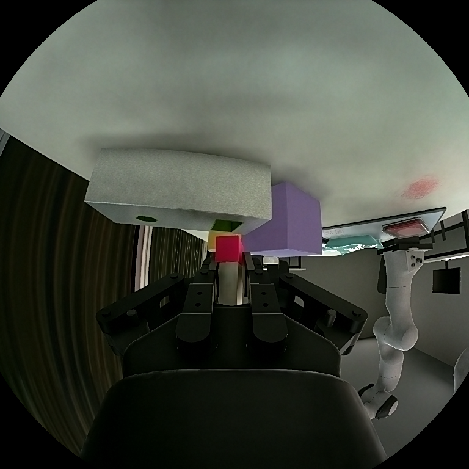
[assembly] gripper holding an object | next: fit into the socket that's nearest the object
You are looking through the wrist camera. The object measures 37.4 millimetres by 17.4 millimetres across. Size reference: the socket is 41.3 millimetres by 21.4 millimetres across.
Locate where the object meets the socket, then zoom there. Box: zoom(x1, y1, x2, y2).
zoom(180, 170, 330, 320)
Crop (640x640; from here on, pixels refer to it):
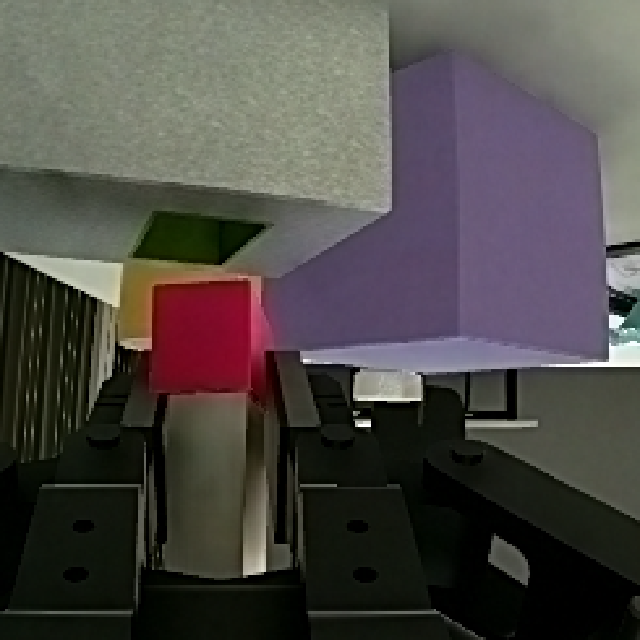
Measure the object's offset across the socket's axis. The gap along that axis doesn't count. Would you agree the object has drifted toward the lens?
Yes
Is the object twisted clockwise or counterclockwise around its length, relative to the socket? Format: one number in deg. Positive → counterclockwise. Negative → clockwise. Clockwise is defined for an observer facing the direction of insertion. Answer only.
+23
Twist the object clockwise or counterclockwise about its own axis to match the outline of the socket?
Clockwise
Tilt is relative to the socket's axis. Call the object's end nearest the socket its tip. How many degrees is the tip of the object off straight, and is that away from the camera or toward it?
9°, away from the camera
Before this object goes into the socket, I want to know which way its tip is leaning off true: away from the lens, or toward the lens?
Away from the lens
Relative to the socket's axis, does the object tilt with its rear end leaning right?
Yes
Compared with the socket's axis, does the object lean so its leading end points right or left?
Left
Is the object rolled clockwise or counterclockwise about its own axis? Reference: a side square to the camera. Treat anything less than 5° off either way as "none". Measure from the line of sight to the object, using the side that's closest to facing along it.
Counterclockwise
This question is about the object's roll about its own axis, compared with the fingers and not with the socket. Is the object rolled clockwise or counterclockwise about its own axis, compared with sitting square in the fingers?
Counterclockwise
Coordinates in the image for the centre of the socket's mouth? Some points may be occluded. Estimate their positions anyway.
(192, 242)
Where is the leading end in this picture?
(218, 312)
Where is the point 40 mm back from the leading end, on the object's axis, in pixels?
(219, 518)
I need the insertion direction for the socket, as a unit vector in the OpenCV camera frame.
[0.05, -0.98, 0.19]
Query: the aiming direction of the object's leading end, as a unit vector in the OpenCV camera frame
[-0.01, -0.94, 0.33]
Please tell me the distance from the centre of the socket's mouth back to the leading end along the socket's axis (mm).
16.3 mm
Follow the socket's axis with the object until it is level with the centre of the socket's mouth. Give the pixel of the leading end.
(222, 231)
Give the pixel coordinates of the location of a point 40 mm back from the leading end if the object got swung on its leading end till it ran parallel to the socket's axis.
(208, 516)
